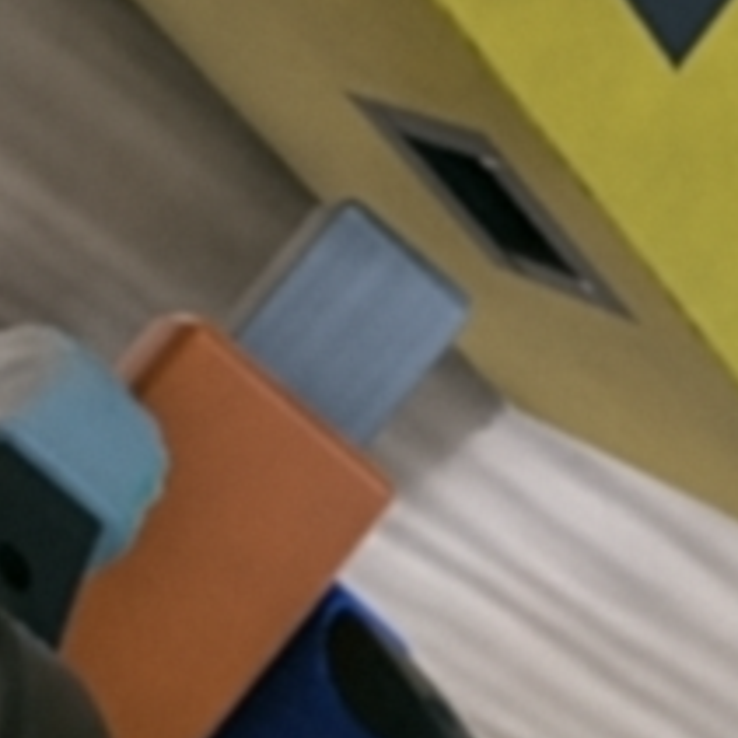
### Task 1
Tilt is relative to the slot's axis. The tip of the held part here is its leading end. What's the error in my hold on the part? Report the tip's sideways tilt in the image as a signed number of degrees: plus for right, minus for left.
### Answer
2°
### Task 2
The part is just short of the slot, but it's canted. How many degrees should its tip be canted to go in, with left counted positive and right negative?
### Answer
+2°
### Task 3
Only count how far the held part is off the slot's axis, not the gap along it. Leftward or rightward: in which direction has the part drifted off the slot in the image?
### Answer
Leftward
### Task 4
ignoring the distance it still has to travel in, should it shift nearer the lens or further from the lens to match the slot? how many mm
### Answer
further from the lens, 3 mm
